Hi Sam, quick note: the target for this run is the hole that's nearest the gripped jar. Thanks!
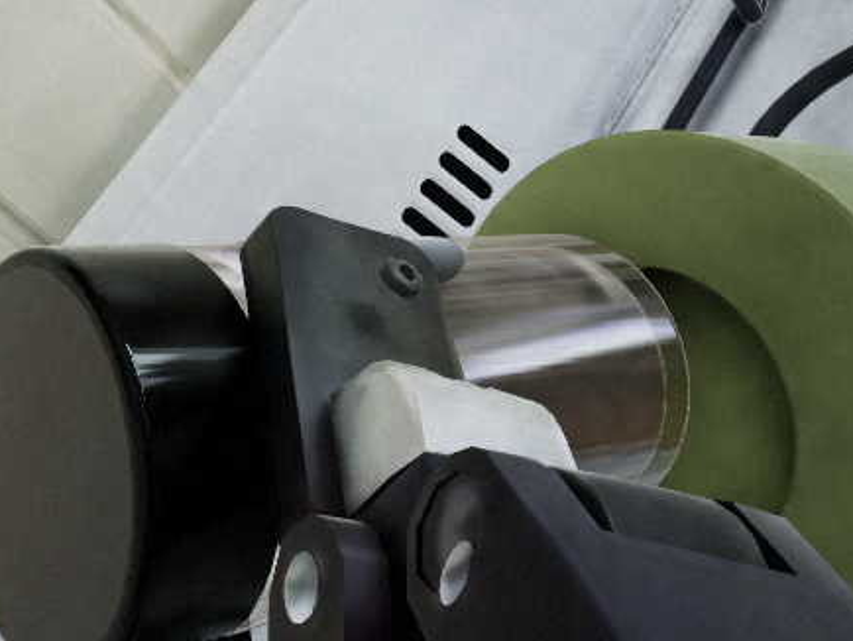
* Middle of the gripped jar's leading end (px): [569, 372]
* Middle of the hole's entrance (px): [644, 419]
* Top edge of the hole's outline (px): [606, 269]
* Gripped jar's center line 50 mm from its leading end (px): [330, 412]
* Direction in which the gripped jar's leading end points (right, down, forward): [0.77, 0.01, 0.64]
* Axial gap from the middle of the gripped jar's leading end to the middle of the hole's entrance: 10.5 mm
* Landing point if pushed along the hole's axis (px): [609, 366]
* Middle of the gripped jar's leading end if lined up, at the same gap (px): [604, 428]
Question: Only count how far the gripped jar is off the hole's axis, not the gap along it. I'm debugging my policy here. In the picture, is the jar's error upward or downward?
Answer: Upward
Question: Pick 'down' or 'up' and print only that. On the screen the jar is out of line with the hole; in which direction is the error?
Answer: up
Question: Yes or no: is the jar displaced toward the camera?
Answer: No
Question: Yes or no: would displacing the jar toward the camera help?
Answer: Yes
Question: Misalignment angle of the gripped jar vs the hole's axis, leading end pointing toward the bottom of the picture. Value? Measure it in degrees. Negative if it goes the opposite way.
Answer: 0
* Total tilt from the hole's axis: 0°
